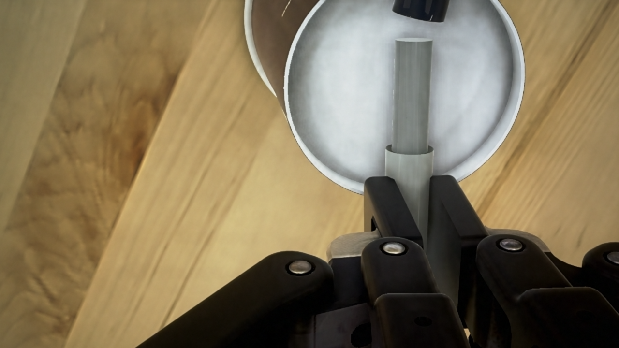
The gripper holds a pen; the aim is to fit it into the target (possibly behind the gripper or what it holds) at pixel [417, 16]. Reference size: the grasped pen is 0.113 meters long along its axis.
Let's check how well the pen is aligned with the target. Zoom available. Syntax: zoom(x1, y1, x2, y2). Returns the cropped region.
zoom(300, 0, 490, 190)
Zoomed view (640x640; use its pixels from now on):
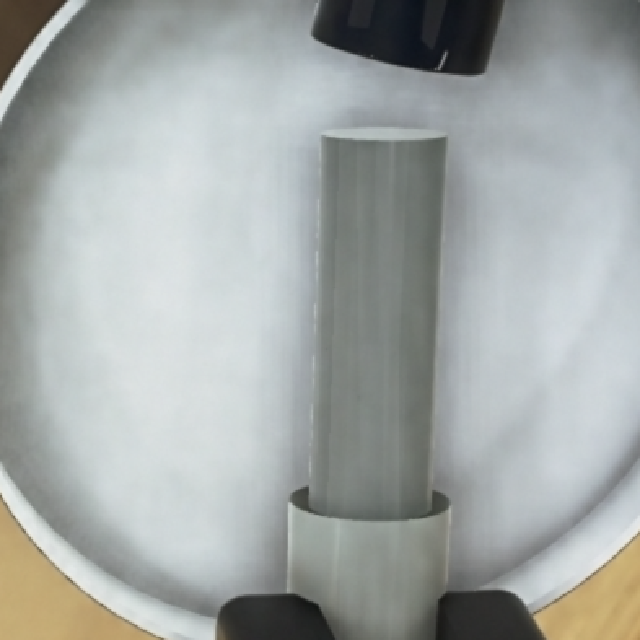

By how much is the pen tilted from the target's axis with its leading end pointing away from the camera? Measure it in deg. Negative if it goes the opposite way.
+2

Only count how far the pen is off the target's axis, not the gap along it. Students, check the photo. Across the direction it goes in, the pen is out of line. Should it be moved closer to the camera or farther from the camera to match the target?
Closer

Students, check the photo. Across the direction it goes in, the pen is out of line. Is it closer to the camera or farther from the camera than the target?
Farther

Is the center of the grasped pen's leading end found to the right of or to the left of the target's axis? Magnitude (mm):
right, 0.4 mm

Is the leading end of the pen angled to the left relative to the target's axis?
yes

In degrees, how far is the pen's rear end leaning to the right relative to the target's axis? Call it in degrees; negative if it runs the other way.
+12

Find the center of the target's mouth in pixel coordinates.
(397, 56)

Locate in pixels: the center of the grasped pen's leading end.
(384, 133)

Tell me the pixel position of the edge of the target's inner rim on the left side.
(322, 39)

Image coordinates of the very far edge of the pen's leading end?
(386, 127)

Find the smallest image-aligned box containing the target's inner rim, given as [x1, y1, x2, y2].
[323, 38, 471, 74]

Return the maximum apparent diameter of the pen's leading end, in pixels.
128 px

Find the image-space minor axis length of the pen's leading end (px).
13 px

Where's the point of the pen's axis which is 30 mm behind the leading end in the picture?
(368, 543)

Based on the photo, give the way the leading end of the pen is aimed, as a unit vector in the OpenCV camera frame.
[-0.01, -0.96, -0.29]

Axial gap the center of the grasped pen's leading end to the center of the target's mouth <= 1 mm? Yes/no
no

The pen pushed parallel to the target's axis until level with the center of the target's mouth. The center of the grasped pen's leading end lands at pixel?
(403, 54)

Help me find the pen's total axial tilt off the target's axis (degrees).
12°
